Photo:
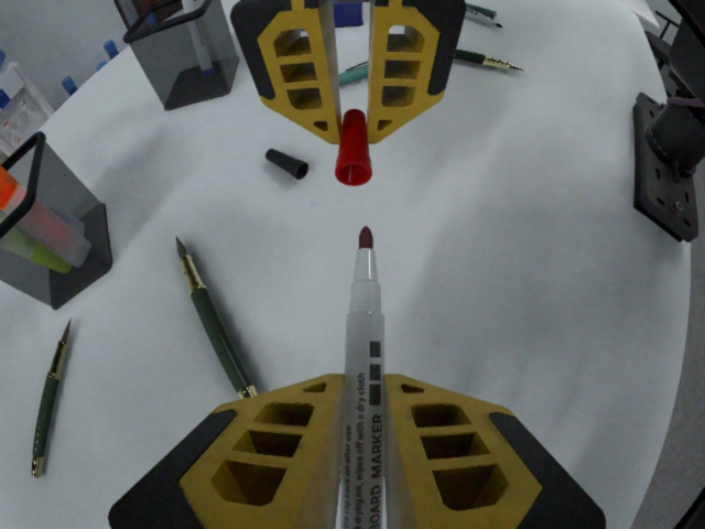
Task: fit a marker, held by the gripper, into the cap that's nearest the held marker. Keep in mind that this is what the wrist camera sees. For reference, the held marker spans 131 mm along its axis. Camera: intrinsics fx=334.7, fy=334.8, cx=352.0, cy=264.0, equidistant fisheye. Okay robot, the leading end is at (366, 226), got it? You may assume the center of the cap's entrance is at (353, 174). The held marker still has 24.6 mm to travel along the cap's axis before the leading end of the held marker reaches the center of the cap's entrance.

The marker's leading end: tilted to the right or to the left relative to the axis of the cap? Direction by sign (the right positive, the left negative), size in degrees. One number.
0

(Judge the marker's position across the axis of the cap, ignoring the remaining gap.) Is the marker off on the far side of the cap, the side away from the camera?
No

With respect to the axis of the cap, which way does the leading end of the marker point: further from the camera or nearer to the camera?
Nearer
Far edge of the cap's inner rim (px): (353, 183)
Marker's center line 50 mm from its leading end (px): (364, 387)
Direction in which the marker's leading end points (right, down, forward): [0.02, -0.94, 0.35]
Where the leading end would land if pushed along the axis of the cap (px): (365, 170)
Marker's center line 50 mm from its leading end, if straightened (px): (365, 386)
